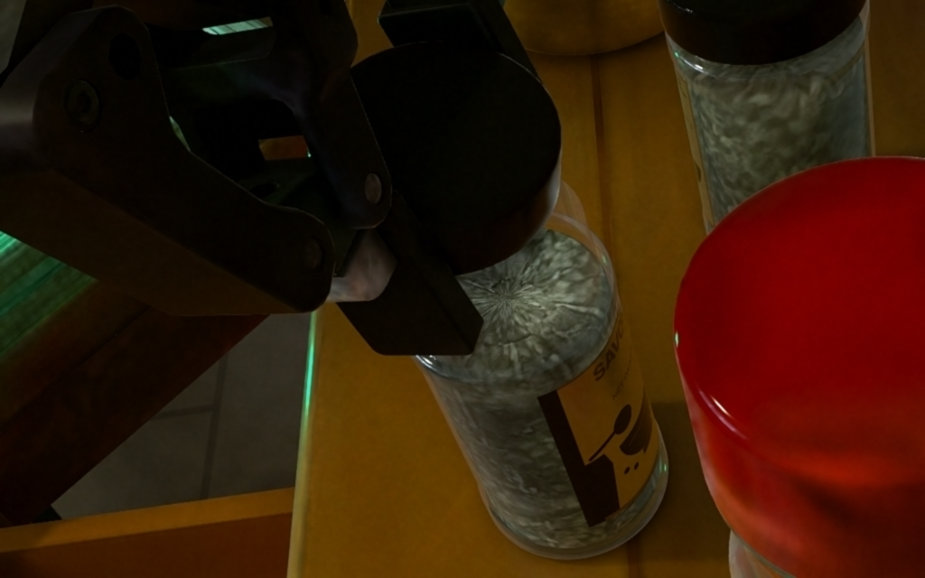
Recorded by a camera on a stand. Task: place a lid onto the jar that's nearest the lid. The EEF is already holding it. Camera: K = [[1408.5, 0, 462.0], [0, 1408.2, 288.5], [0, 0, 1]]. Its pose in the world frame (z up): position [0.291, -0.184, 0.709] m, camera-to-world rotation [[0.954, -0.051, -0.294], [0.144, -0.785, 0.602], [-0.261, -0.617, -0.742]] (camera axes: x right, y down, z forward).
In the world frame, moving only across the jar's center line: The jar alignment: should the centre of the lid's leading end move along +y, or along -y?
-y
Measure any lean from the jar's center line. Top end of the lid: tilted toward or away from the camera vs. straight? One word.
toward
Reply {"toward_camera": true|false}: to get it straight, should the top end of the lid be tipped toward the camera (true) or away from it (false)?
{"toward_camera": false}
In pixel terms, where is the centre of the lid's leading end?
(437, 177)
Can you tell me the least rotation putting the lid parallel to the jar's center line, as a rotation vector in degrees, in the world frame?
[-4, -14, 0]
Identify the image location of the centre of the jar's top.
(501, 287)
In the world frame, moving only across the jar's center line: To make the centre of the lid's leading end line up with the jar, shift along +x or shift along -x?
+x
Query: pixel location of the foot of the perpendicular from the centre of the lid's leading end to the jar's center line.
(460, 180)
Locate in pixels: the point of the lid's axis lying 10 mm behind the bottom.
(434, 141)
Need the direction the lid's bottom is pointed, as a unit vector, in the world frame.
[-0.25, 0.06, -0.97]
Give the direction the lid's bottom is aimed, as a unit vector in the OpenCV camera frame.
[0.02, 0.56, 0.83]
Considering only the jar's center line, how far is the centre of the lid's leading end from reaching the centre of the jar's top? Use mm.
31.3 mm
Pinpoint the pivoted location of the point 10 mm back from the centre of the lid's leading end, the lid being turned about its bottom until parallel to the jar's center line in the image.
(421, 138)
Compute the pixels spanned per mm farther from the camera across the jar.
3.8
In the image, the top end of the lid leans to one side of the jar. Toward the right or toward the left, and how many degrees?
Toward the right, 12°
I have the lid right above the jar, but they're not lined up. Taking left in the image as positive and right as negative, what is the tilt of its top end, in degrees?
-12°
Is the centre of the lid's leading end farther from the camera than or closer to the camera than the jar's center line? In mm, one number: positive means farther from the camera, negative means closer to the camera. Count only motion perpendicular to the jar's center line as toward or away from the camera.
+3.0
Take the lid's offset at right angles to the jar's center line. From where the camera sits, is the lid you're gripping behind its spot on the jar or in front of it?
Behind
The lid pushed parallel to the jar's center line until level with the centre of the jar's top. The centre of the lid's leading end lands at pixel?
(480, 283)
